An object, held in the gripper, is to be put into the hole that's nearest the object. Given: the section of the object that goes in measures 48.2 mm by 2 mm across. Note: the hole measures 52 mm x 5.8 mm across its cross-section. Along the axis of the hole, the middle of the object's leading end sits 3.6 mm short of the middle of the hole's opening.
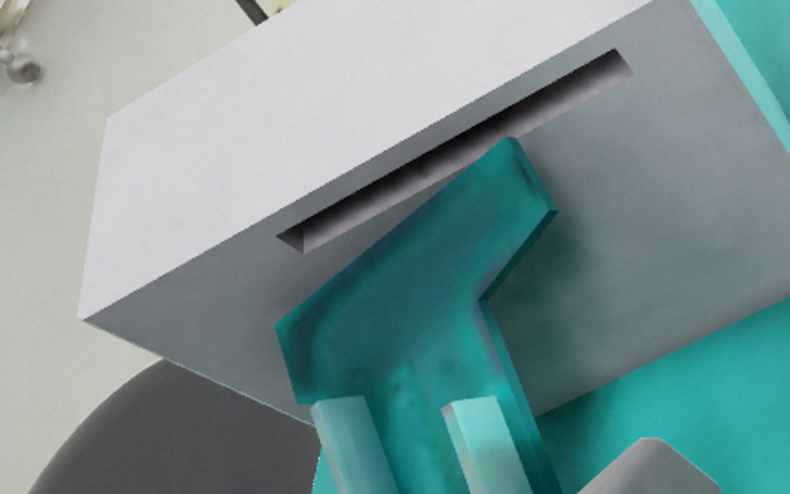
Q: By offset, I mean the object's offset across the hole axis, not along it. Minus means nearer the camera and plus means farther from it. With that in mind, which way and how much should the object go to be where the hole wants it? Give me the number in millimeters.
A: -9.1 mm
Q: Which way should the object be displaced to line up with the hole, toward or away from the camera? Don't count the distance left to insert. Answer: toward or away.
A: toward
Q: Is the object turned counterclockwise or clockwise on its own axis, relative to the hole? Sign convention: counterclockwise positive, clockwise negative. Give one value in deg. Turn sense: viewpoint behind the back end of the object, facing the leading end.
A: 15
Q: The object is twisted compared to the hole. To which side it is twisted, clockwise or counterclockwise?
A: Counterclockwise
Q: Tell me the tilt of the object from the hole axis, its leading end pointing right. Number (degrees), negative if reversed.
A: -13
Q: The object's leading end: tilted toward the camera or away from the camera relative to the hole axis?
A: Toward
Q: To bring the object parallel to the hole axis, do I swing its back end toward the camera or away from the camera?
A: Toward
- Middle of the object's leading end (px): x=385, y=233
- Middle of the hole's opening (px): x=450, y=157
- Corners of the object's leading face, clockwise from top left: x=274, y=325, x=502, y=127, x=512, y=129, x=285, y=324
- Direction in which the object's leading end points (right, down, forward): [-0.42, -0.77, 0.48]
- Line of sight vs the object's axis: 66°
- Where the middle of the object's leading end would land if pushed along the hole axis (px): x=383, y=212
